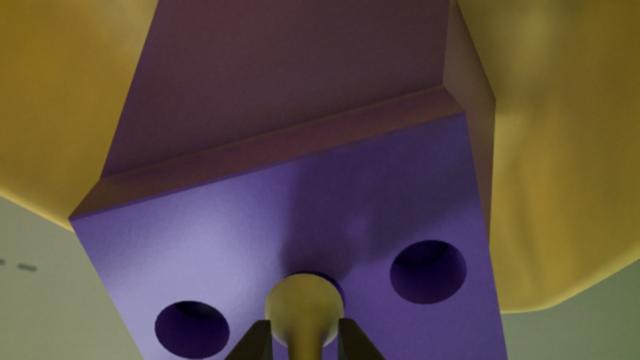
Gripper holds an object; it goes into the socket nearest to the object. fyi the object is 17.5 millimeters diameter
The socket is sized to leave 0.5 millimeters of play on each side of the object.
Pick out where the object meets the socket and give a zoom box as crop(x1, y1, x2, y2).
crop(230, 150, 440, 360)
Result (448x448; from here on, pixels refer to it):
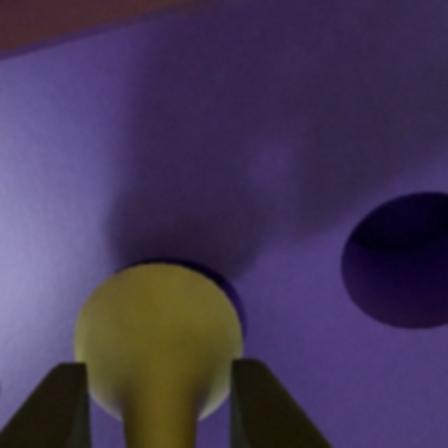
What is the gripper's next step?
Swing the object's back end 2.6° farther from the camera, pivoting on its leading end. Shift the object 1 mm right and 6 mm farther from the camera. Then push it straight in.
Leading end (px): (158, 333)
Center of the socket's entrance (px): (166, 325)
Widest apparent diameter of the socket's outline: 161 px
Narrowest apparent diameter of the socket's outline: 130 px
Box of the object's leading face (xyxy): [75, 262, 240, 399]
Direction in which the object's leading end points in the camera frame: [-0.02, -0.38, 0.93]
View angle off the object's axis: 35.2°
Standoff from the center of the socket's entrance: 9 mm
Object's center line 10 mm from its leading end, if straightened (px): (158, 397)
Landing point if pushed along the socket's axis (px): (158, 284)
